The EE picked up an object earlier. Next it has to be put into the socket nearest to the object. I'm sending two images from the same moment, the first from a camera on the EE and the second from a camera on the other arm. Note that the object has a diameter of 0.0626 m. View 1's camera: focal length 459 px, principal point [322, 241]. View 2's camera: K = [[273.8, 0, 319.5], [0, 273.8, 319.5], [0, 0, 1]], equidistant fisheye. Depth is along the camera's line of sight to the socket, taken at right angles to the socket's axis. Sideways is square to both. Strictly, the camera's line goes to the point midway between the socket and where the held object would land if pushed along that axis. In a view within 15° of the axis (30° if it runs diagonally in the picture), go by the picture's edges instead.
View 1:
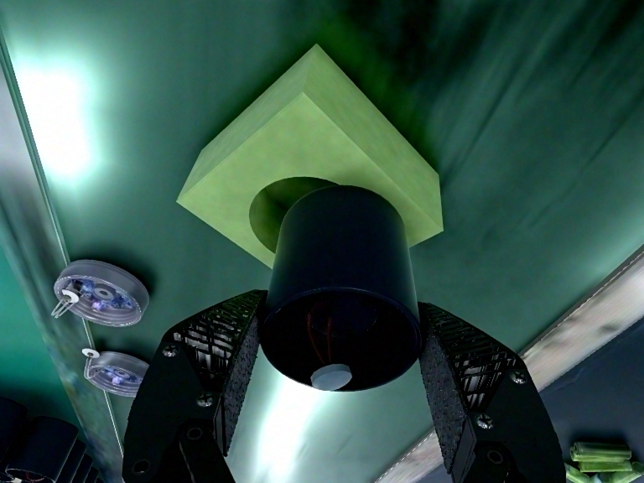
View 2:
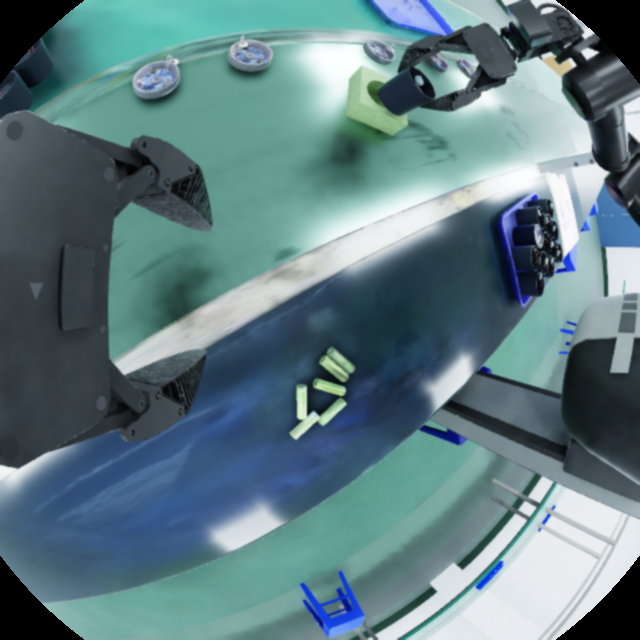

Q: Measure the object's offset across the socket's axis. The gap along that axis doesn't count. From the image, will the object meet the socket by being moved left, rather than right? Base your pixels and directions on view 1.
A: Yes
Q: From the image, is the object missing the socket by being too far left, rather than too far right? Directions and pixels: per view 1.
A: No
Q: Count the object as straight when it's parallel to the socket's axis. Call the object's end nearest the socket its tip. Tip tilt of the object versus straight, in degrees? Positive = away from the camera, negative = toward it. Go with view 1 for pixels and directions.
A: +9°
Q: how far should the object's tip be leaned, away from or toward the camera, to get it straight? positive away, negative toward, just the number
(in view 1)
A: -9°
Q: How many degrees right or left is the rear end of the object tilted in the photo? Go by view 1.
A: 3° right.
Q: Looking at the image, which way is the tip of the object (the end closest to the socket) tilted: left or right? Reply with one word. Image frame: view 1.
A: left
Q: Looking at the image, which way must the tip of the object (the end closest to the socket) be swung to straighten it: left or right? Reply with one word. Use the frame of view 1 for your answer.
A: right
